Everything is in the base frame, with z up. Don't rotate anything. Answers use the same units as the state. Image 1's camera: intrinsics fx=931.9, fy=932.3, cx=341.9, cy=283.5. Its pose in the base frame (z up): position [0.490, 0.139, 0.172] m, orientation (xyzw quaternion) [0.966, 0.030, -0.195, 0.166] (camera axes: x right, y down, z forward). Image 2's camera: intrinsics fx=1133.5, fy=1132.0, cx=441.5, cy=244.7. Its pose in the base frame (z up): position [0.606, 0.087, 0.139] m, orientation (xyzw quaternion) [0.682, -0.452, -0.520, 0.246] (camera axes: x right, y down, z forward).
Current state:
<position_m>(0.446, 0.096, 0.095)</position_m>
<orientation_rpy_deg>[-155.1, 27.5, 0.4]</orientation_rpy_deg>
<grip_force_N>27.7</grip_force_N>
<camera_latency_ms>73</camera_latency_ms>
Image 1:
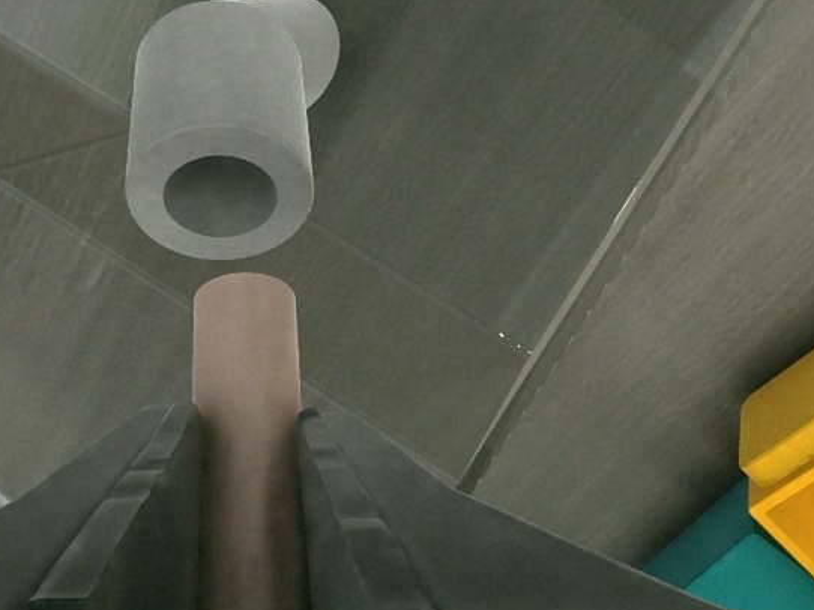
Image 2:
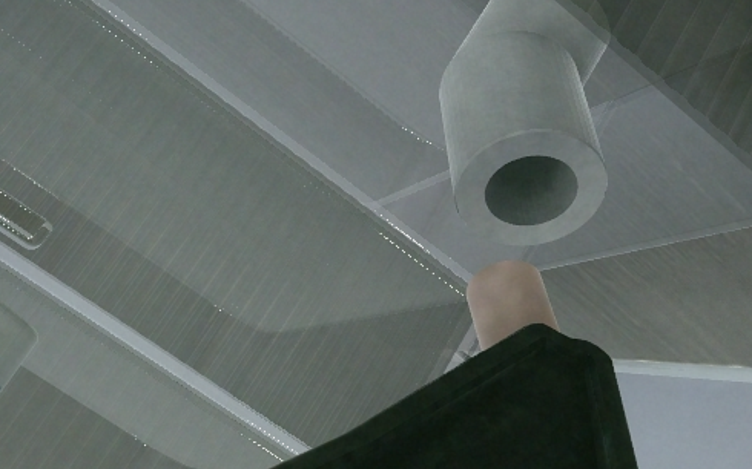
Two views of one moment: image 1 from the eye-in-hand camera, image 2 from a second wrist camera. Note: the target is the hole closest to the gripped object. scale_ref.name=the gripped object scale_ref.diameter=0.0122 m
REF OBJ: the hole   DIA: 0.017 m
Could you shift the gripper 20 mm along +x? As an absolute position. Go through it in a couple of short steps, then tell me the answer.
Now at (0.446, 0.096, 0.095)
Move by (0.020, 0.000, 0.000)
x: 0.446 + 0.020 = 0.466
y: 0.096 + 0.000 = 0.096
z: 0.095 + 0.000 = 0.095
=> (0.466, 0.096, 0.095)
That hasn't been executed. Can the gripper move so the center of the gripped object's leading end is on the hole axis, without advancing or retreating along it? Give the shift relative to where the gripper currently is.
(-0.005, -0.009, -0.003)
